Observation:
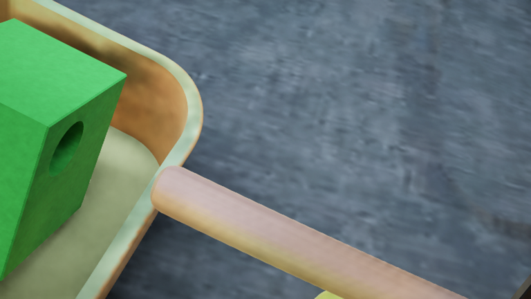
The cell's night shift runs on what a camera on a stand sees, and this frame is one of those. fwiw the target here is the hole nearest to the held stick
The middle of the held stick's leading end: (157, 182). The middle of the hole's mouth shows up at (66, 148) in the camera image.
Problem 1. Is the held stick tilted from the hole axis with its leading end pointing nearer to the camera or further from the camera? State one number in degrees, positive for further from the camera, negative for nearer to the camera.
3

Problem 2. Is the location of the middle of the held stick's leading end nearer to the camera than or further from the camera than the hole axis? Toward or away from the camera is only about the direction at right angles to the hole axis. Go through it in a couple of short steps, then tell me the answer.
Leading end at (157, 182), hole at (66, 148)
Gap along the axis ≈ 34.4 mm
Pushed straight in, it lands at (58, 132)
Its miss has a component of 15.3 px nearer to the camera
Scale that way ≈ 0.96 px/mm
Offset = 15.3 / 0.96 = 15.9 mm
So: nearer

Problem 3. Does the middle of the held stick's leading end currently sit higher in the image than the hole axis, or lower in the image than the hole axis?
higher

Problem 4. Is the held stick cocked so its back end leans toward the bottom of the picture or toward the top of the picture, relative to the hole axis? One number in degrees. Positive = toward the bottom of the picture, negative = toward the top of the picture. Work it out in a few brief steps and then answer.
Leading end at (157, 182)
50 mm back along its center line: (306, 252)
If it were straight, that would be at (304, 257)
The difference has a component of 5.6 px toward the top of the picture
At about 3.36 px/mm, that's 5.6 / 3.36 = 1.7 mm
Its back end leans asin(1.7 / 50) = 2° that way, so its leading end points toward the bottom of the picture
So: -2

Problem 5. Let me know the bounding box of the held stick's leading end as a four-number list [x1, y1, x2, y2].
[146, 163, 167, 202]

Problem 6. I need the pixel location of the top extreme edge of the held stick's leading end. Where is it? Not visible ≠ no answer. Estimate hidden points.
(166, 163)

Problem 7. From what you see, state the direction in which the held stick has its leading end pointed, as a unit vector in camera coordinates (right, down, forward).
[-0.91, -0.41, 0.10]
